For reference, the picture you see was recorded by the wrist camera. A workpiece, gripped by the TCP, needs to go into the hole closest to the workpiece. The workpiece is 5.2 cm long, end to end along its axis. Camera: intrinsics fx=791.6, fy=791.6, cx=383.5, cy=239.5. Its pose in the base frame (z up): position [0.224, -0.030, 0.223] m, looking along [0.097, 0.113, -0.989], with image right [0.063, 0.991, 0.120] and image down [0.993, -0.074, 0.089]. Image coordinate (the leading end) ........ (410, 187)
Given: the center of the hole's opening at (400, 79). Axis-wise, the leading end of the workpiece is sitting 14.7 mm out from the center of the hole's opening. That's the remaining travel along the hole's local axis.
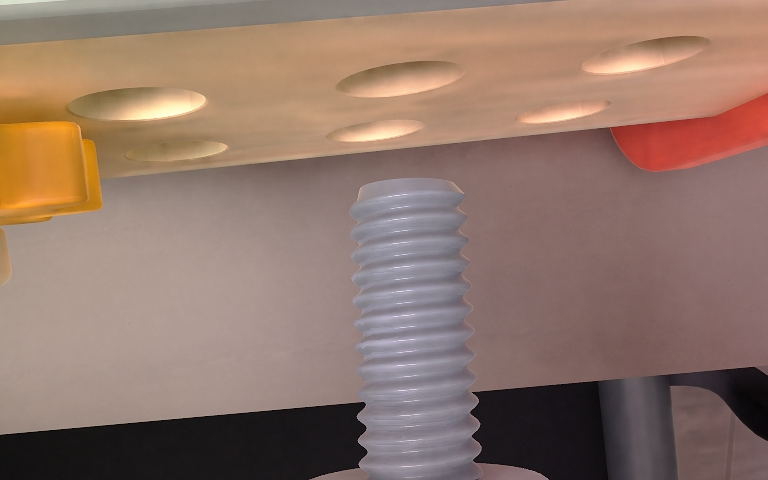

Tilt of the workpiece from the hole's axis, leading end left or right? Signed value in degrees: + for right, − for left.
4
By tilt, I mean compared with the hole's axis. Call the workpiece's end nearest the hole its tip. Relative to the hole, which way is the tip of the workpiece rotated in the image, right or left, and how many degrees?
Right, 4 degrees
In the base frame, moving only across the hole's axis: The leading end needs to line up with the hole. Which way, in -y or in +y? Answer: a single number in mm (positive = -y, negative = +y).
-1
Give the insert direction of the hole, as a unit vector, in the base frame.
[-0.99, -0.04, -0.16]
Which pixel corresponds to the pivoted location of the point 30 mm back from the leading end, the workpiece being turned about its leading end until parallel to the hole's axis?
(438, 410)
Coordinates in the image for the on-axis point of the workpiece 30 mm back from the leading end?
(421, 414)
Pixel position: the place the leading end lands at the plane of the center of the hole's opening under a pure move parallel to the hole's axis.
(396, 79)
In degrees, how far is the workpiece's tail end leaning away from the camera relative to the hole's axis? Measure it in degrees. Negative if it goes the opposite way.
-4
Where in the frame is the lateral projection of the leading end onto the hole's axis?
(414, 186)
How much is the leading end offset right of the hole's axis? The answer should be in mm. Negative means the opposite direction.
-1
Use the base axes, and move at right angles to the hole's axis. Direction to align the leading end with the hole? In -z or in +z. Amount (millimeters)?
0 mm
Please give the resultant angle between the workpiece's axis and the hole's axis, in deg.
6 degrees
